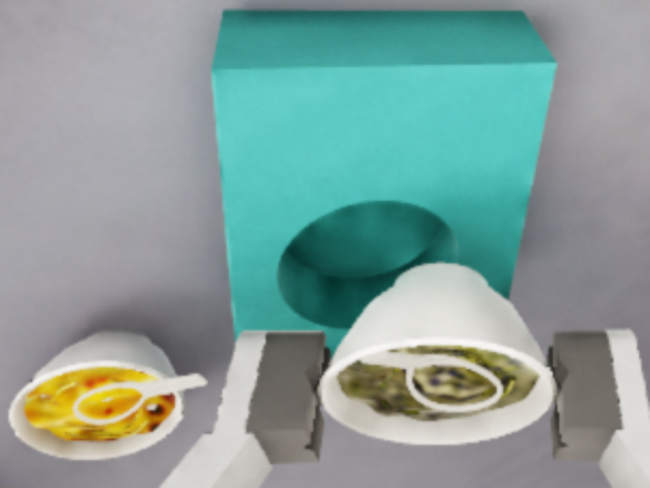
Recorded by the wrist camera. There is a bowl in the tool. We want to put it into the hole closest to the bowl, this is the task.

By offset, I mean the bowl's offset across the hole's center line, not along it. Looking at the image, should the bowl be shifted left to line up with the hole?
Yes
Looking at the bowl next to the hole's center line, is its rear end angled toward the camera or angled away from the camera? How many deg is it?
8.4° away
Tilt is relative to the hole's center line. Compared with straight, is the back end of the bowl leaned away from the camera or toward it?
Away from the camera
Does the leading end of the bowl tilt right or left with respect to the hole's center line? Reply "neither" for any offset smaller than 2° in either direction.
Right
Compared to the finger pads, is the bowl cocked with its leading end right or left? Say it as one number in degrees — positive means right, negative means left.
-0.1
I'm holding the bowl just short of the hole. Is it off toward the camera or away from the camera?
It's off toward the camera.
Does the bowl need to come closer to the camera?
No.
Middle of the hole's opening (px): (370, 268)
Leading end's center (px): (441, 289)
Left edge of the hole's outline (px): (279, 289)
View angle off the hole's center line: 48.1°
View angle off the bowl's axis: 59.5°
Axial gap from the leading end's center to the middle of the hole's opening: 2.0 cm
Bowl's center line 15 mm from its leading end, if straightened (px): (456, 353)
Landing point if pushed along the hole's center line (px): (425, 222)
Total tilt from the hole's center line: 15.3°
